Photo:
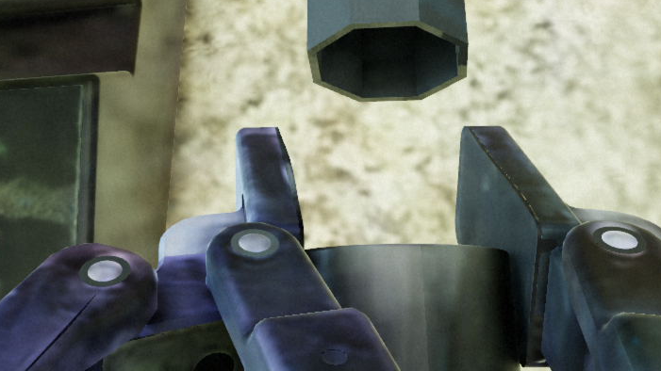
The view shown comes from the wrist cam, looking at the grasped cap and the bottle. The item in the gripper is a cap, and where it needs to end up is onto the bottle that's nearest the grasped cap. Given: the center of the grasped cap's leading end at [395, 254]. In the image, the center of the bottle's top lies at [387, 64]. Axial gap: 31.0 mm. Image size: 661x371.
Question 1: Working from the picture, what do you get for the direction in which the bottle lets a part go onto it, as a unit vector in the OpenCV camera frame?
[0.09, -0.84, 0.53]
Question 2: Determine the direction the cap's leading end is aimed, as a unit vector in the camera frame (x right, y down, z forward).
[0.01, -0.95, 0.31]
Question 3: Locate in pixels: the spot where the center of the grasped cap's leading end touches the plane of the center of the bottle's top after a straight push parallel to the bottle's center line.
[387, 74]
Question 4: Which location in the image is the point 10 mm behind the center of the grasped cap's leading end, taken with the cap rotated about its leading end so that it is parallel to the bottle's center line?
[398, 321]
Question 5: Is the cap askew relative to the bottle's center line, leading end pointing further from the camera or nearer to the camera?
nearer
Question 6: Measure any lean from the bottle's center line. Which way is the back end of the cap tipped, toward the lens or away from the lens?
Away from the lens
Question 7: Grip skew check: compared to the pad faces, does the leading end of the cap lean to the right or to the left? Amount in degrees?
1 degree right
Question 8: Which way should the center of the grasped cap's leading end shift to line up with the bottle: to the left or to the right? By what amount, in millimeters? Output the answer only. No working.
0 mm
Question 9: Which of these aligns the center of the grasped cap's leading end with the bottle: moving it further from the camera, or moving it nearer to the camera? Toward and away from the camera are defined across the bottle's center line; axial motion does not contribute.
nearer
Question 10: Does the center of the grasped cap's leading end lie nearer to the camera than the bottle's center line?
no
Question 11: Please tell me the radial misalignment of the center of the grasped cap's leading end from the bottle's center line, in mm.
3
